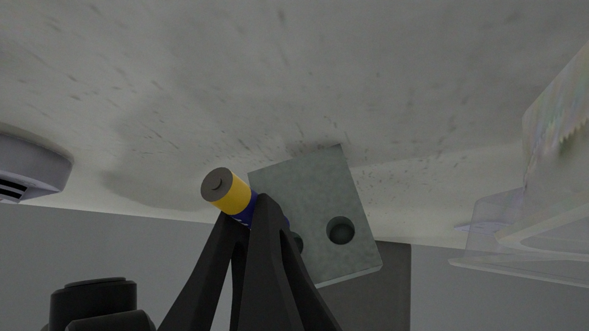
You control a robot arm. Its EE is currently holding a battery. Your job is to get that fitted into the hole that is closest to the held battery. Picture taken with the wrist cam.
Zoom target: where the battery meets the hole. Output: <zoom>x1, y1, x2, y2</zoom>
<zoom>190, 170, 300, 280</zoom>
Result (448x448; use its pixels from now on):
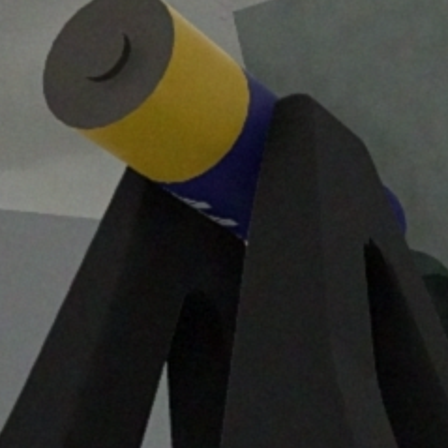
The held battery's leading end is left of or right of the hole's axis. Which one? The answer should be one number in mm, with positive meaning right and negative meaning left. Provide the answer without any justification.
-1.7
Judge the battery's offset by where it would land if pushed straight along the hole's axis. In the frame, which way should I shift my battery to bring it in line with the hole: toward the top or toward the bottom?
bottom
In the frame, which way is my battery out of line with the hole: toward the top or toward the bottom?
top
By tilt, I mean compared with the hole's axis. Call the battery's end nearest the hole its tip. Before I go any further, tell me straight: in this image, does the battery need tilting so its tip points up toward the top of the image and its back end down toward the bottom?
Yes
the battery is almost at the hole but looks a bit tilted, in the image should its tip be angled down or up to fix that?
its tip should be angled up.
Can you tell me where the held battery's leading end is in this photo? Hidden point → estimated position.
(353, 237)
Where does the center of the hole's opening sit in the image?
(404, 307)
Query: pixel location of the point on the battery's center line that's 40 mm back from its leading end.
(161, 95)
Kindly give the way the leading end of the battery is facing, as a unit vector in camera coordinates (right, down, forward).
[0.40, 0.47, 0.79]
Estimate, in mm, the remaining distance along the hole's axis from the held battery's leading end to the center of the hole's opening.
Can't tell exactly when looking along the axis: about 19 to 38 mm. A look from the side would settle it.
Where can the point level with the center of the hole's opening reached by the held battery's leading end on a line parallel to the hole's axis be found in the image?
(391, 267)
